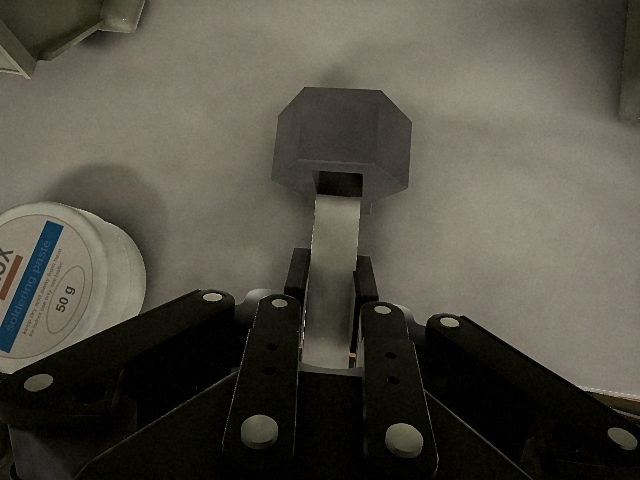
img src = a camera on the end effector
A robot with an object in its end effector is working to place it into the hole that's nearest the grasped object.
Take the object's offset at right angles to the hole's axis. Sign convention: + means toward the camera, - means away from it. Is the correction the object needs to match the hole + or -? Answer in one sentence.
The correction is +.

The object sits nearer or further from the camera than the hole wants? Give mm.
Further, 13 mm.

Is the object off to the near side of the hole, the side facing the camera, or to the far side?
far
